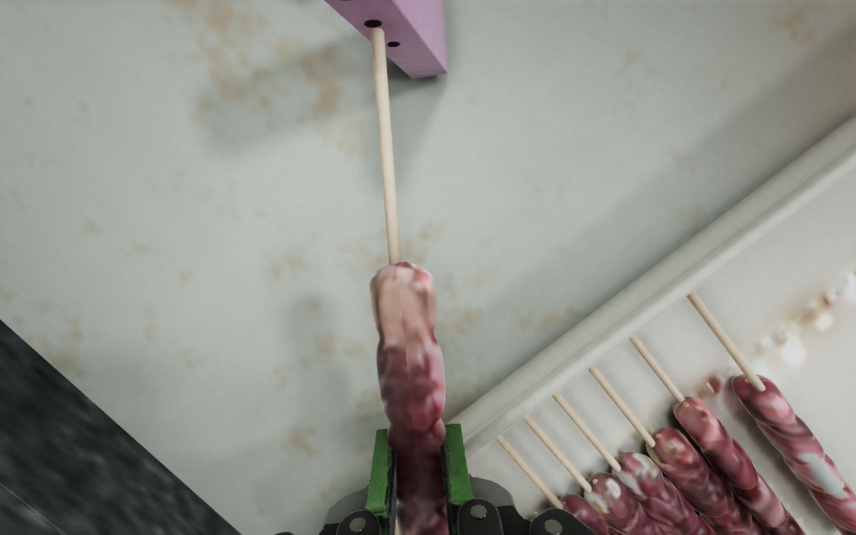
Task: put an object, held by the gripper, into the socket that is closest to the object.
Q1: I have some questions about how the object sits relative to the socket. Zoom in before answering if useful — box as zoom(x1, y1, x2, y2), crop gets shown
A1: zoom(310, 0, 450, 140)
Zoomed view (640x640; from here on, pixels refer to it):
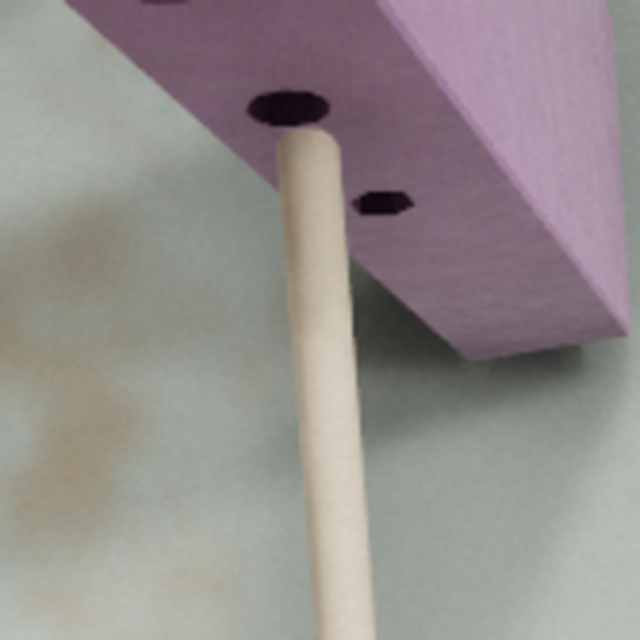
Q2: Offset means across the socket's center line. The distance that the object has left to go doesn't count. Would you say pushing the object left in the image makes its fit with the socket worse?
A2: No
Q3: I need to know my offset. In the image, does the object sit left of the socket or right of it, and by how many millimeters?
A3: Right of it, 1 mm
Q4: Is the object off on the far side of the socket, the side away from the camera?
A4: No
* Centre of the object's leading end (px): (306, 138)
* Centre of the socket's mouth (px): (288, 108)
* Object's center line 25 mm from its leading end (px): (344, 534)
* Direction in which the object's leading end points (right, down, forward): [-0.08, -0.98, -0.19]
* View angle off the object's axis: 68°
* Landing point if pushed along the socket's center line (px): (302, 97)
